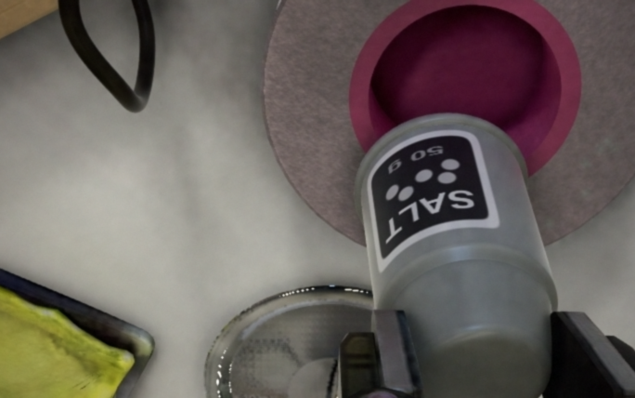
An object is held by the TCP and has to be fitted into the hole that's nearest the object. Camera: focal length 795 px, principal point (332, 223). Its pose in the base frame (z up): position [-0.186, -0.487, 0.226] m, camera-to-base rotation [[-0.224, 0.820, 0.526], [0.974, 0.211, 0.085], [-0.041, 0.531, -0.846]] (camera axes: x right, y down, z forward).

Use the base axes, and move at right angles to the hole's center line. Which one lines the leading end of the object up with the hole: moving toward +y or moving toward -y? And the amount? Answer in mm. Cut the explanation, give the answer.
1 mm -y
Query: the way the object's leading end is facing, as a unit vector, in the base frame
[-0.06, -0.06, -1.00]
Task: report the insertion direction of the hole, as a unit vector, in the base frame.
[0.00, 0.00, -1.00]
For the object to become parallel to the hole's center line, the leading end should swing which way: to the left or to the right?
right
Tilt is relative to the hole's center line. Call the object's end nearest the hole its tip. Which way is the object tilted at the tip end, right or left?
Left
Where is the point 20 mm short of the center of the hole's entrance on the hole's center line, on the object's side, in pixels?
(472, 133)
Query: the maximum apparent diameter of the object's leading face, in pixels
172
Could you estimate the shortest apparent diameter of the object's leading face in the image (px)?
140
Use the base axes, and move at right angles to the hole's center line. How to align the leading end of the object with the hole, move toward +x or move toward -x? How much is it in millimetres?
24 mm -x
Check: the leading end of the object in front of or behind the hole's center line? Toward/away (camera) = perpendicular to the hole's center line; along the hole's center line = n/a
behind
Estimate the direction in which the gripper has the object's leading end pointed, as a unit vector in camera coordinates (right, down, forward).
[-0.01, -0.59, 0.81]
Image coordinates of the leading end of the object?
(439, 185)
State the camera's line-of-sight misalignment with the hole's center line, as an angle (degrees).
24
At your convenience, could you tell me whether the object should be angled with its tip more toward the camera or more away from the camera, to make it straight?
Away
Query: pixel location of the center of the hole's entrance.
(463, 99)
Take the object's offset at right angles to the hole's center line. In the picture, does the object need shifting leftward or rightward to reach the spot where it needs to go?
It needs shifting rightward.
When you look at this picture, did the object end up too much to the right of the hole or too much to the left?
left
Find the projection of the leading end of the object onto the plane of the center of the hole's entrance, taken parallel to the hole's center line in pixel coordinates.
(438, 179)
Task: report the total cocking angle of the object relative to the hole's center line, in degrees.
5
